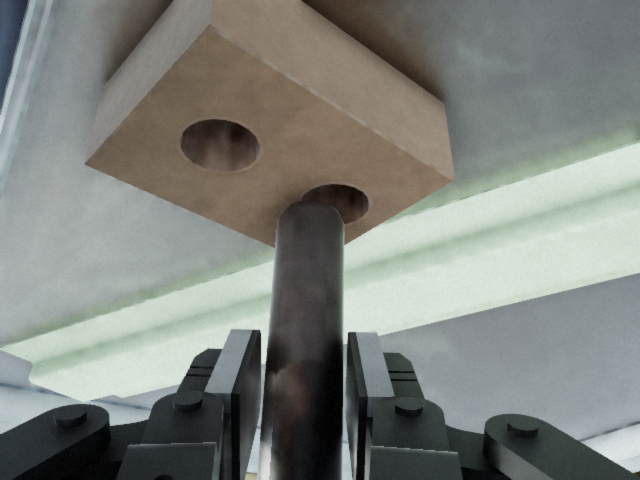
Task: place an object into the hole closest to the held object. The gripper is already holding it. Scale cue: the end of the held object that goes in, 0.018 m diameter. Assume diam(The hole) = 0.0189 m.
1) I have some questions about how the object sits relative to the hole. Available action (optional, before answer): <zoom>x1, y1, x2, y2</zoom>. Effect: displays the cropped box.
<zoom>150, 130, 500, 480</zoom>
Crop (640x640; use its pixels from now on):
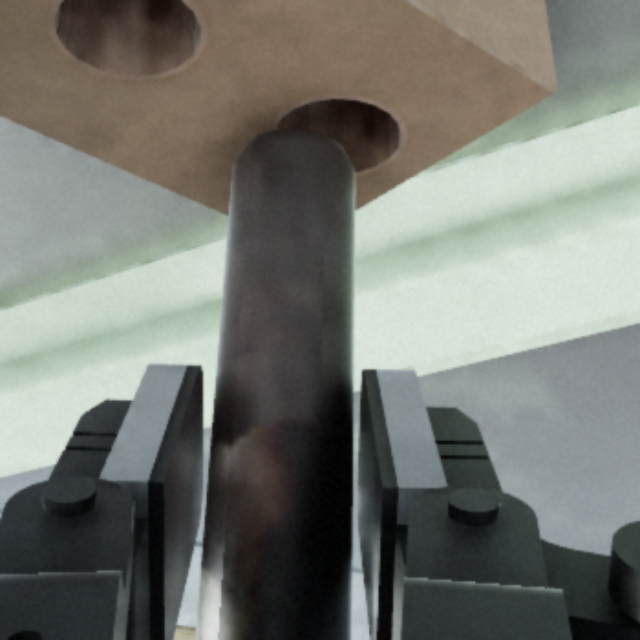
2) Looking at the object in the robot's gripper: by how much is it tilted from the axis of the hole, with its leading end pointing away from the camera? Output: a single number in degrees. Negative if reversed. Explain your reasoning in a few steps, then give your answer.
Leading end at (294,155)
50 mm back along its center line: (279,496)
If it were straight, that would be at (292,486)
The difference has a component of 11.1 px away from the camera
At about 2.7 px/mm, that's 11.1 / 2.7 = 4.1 mm
Its rear end leans asin(4.1 / 50) = 5° that way, so its leading end points toward the camera
Final answer: -5
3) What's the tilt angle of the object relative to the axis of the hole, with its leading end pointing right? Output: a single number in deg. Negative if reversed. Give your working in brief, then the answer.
Leading end at (294,155)
50 mm back along its center line: (279,496)
If it were straight, that would be at (292,486)
The difference has a component of 13.7 px left
At about 7.98 px/mm, that's 13.7 / 7.98 = 1.7 mm
Its rear end leans asin(1.7 / 50) = 2° that way, so its leading end points right
Final answer: 2
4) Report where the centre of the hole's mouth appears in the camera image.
(337,138)
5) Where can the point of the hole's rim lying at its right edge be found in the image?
(401,137)
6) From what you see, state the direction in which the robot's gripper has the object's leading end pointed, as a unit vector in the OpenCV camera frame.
[0.03, -0.88, 0.47]
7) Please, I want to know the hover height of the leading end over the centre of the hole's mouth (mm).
3.4 mm
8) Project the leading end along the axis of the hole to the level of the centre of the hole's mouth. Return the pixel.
(294,136)
